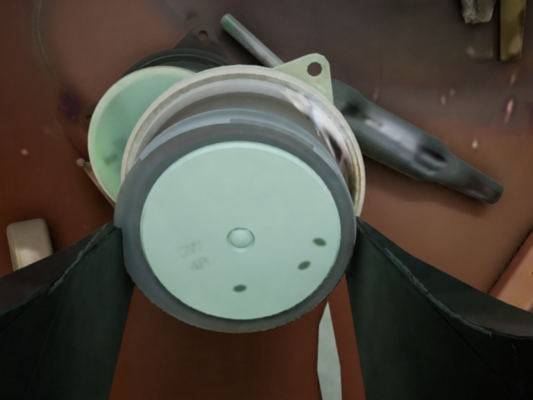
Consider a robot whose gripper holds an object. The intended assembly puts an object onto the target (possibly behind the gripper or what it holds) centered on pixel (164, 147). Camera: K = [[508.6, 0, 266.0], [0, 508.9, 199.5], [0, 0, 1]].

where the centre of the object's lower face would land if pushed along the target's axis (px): [246, 176]
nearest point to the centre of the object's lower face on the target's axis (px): [153, 153]
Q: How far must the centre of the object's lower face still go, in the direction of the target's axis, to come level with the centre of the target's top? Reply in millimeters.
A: Can't tell exactly when looking along the axis: probably 8 to 28 mm. A side view would settle it.
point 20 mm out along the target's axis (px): [152, 153]
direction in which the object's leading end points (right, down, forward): [-0.01, -0.42, 0.91]
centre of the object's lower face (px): [243, 185]
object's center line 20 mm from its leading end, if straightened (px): [241, 197]
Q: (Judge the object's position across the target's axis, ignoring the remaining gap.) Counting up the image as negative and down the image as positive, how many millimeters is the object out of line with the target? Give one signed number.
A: +10.2 mm
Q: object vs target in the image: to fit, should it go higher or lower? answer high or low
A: high
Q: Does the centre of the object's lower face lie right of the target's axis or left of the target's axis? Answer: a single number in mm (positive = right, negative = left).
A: +28.5
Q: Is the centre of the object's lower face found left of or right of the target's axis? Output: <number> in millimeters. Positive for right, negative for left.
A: +28.5
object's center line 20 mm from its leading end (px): [241, 212]
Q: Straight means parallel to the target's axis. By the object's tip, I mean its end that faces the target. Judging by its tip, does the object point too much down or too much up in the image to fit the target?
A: up
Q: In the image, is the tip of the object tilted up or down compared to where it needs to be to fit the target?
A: up
